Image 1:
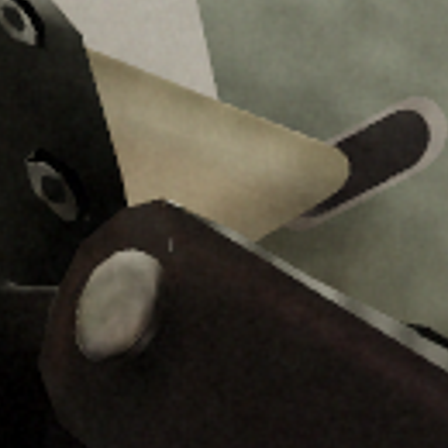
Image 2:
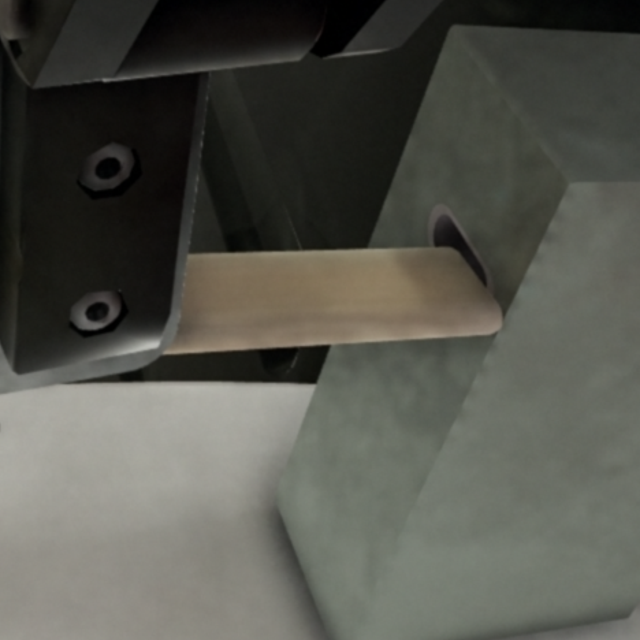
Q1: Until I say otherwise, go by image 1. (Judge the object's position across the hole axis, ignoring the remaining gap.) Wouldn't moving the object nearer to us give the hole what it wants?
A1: Yes

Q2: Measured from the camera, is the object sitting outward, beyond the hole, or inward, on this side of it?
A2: Outward

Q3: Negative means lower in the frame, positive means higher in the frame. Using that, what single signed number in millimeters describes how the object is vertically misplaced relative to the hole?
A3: -5.8 mm

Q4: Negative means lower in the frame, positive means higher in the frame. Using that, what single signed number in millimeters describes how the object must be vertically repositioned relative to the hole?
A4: +5.8 mm

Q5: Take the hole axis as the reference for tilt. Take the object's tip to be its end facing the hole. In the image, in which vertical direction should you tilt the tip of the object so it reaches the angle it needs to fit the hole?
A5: Down
